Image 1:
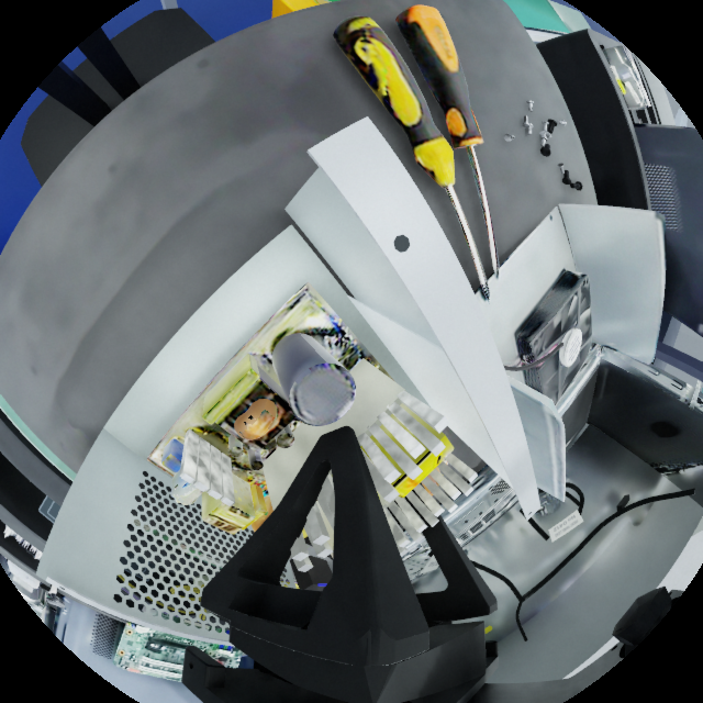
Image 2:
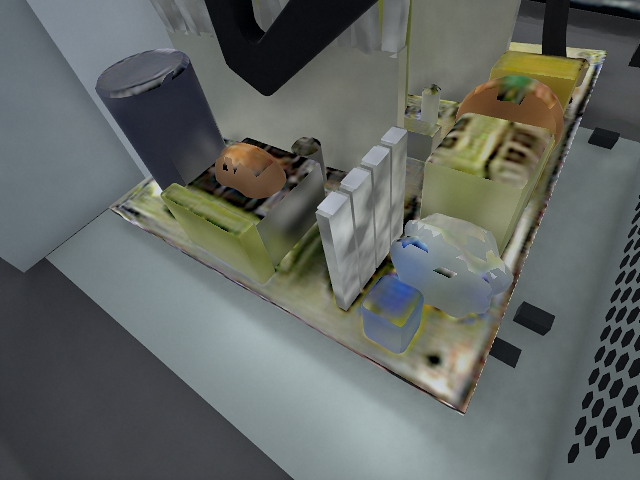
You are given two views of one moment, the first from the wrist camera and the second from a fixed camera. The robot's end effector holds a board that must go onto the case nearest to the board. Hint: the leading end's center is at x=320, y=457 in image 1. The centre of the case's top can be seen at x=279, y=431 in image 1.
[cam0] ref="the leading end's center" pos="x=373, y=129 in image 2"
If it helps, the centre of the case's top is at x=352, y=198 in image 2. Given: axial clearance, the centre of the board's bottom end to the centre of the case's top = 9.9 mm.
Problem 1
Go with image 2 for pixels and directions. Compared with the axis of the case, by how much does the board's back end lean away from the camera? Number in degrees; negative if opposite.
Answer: 3

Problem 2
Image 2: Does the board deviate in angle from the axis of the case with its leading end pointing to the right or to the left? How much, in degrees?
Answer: 4° right

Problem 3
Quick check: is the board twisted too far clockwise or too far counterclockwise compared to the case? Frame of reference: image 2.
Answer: counterclockwise

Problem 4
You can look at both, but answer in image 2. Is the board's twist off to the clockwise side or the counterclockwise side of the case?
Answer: counterclockwise

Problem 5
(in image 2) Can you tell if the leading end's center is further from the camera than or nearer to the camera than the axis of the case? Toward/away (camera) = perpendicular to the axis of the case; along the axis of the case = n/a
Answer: further

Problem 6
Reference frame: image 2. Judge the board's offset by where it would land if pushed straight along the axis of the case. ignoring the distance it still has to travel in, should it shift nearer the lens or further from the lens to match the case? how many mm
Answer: nearer the lens, 22.4 mm
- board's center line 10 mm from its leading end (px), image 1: x=326, y=469
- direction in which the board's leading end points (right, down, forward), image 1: [-0.39, -0.30, 0.87]
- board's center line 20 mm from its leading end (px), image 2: x=370, y=69
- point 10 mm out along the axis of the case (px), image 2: x=352, y=176
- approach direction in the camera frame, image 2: [0.09, 0.59, 0.81]
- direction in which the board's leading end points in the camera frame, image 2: [0.15, 0.63, 0.76]
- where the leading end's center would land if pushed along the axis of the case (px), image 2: x=372, y=152
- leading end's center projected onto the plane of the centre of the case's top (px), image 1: x=316, y=445

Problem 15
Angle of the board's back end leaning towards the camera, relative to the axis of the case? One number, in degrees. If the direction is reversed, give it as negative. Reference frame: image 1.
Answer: 2

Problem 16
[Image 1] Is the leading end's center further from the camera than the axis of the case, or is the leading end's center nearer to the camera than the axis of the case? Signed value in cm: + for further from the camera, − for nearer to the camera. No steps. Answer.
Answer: 1.63

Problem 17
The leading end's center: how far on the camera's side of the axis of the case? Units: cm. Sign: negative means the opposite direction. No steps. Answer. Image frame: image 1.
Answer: -1.63

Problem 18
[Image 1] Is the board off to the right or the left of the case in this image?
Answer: The right

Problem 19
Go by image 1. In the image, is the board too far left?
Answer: No
